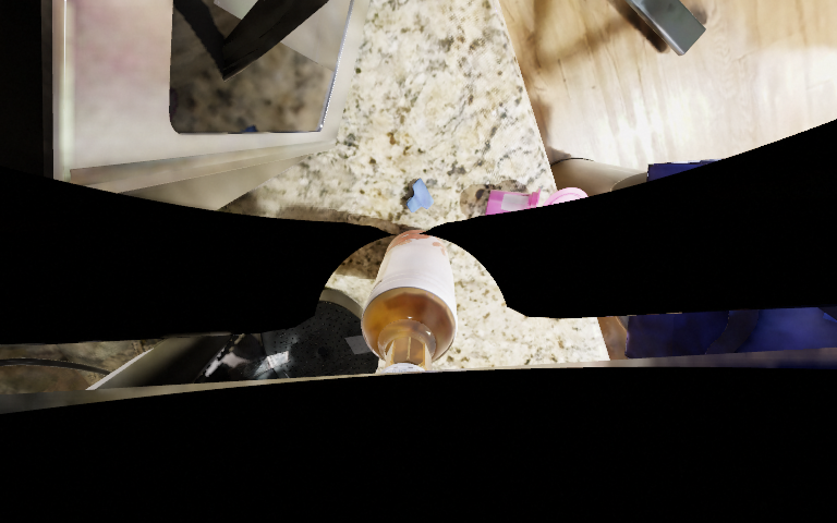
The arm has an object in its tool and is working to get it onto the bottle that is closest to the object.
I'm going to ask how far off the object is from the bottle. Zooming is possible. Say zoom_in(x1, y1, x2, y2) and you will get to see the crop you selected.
zoom_in(340, 310, 460, 430)
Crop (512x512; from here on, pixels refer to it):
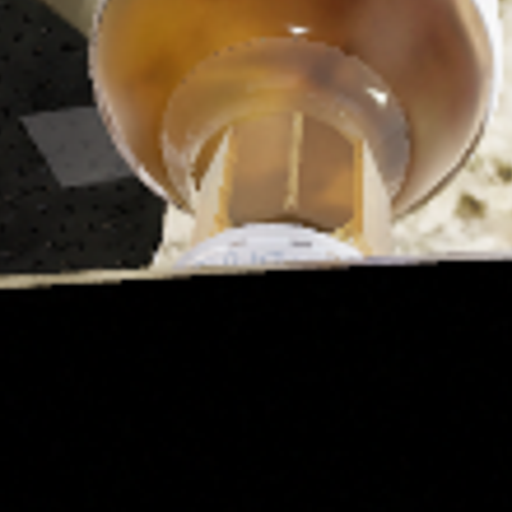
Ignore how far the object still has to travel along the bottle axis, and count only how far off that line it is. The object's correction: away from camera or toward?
Away from the camera.
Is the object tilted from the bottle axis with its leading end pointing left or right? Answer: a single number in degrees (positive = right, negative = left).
1
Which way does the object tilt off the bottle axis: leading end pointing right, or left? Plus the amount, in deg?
1 degree right
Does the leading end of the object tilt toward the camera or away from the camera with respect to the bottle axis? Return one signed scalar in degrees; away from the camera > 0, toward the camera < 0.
4
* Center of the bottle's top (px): (286,291)
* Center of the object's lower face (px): (276,342)
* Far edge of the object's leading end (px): (265,456)
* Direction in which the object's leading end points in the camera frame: [0.03, -0.26, 0.97]
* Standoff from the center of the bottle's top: 15.5 mm
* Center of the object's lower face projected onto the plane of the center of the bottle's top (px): (284,260)
